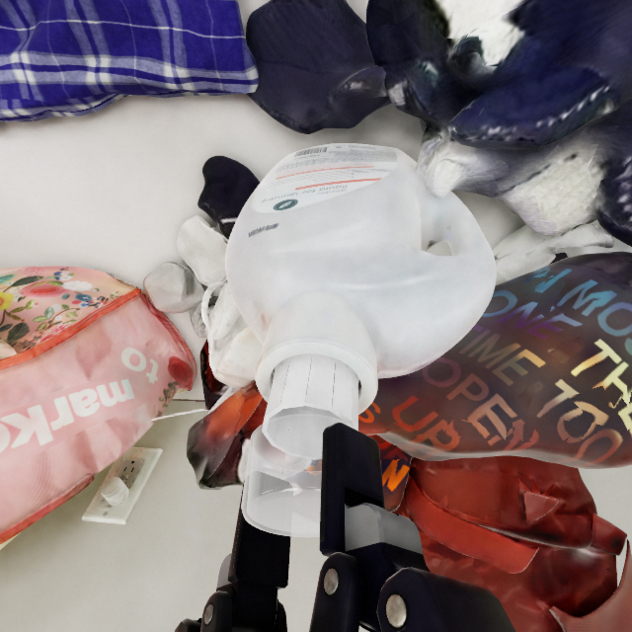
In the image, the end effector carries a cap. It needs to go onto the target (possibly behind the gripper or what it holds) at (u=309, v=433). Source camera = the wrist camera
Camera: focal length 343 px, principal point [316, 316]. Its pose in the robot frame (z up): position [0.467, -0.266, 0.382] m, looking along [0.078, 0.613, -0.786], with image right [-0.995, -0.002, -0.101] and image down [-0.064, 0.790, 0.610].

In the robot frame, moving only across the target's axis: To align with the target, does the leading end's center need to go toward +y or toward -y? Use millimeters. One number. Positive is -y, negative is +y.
1
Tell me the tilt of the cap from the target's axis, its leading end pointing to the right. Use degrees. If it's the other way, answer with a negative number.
-5
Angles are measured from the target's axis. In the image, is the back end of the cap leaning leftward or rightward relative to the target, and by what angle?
Rightward, 5°
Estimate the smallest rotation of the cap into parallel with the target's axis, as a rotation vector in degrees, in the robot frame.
[3, 5, 0]
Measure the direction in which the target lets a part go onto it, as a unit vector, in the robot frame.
[0.00, 0.00, -1.00]
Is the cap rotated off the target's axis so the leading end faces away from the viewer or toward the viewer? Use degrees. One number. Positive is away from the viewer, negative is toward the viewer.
-3
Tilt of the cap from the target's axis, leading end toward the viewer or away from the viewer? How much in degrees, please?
toward, 3°
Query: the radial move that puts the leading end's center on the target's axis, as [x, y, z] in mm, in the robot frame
[-0.1, -0.5, 0.0]
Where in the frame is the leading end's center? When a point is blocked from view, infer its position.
[307, 445]
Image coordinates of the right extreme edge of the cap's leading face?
[364, 449]
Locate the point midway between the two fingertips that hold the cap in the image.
[304, 452]
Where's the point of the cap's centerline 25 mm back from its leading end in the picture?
[305, 513]
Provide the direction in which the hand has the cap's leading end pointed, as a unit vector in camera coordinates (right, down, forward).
[0.02, -0.66, 0.75]
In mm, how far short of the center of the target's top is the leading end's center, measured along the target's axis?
5 mm
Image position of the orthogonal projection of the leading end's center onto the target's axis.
[307, 445]
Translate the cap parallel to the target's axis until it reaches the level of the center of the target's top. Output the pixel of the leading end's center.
[309, 434]
